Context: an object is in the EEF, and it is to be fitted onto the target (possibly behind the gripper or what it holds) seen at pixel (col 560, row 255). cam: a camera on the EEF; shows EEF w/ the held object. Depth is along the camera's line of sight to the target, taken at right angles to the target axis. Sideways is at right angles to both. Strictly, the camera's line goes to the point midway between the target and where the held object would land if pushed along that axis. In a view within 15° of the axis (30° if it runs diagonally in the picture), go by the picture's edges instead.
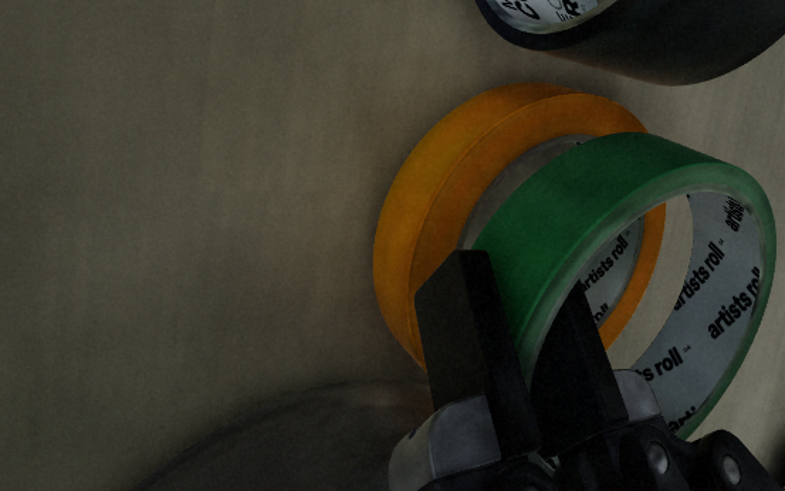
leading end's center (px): (595, 289)
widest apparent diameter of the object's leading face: 341 px
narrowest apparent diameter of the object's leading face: 215 px
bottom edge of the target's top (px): (474, 407)
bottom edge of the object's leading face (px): (502, 433)
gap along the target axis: 28.6 mm
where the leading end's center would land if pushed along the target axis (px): (533, 252)
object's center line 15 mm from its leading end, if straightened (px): (636, 313)

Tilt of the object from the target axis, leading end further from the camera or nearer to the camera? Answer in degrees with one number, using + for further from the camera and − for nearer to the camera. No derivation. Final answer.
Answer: 0.6

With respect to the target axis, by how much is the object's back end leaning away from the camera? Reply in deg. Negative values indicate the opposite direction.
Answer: -0.6

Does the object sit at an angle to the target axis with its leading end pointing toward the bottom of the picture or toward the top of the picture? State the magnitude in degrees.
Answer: up, 5.4°

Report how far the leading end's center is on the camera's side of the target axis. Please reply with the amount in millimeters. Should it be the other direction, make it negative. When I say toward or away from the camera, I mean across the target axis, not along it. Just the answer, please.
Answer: 11.7

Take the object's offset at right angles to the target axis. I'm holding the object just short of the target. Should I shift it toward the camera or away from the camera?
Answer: I should shift it away from the camera.
